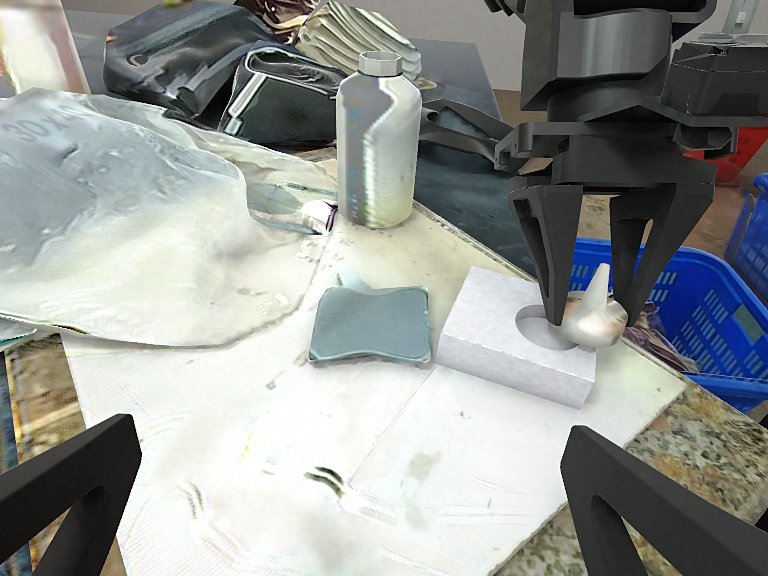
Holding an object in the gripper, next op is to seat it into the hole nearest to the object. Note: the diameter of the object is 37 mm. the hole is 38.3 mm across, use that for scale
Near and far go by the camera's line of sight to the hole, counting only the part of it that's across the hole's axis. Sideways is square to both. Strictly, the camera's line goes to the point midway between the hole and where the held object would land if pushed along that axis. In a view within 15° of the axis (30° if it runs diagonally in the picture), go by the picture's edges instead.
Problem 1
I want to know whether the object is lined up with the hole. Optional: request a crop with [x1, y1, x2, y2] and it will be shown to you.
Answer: [490, 210, 710, 430]
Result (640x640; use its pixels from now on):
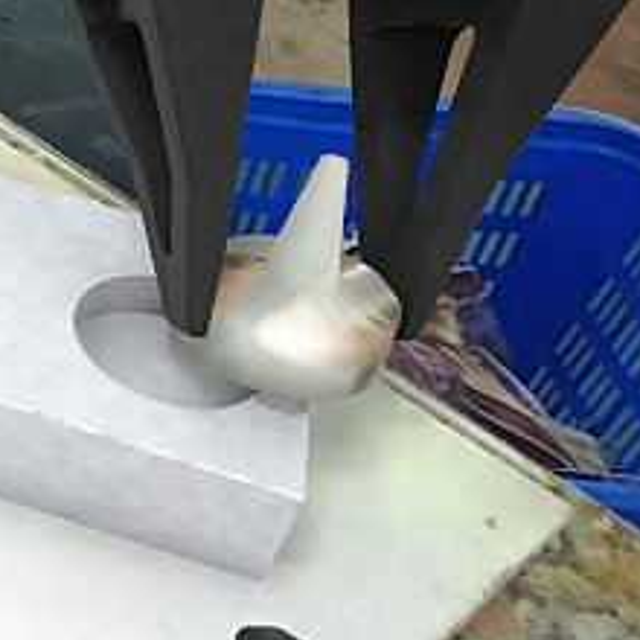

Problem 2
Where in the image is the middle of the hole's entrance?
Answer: (170, 338)

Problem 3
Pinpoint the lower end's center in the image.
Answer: (278, 341)

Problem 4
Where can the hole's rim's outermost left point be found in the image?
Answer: (77, 301)

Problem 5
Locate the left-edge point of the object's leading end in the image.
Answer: (182, 312)

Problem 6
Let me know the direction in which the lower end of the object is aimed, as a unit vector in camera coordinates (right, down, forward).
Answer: [-0.01, 0.84, 0.54]

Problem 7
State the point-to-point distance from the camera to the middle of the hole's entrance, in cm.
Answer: 28.4 cm

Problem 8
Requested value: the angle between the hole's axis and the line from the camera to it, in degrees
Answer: 51 deg

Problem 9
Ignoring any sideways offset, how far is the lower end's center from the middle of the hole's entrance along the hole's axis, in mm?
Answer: 3.9 mm

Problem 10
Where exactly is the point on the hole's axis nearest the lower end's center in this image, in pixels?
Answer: (176, 324)

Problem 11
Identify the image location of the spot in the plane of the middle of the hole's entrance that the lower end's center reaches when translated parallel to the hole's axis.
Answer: (272, 355)

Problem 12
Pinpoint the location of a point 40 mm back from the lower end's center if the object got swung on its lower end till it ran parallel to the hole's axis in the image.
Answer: (353, 177)

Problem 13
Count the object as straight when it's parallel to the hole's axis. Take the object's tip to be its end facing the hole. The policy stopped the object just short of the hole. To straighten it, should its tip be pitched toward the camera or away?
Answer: Its tip should be pitched away from the camera.

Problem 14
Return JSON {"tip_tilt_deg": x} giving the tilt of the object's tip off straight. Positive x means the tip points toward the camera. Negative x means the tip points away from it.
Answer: {"tip_tilt_deg": 3}

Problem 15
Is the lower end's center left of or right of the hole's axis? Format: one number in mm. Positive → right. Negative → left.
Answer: 18.5

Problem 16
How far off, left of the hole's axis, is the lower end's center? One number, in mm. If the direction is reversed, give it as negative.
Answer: -18.5

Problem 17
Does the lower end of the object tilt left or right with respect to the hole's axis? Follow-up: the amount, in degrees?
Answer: Right, 6 deg

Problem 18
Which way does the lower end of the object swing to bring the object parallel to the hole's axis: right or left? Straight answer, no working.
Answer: Left
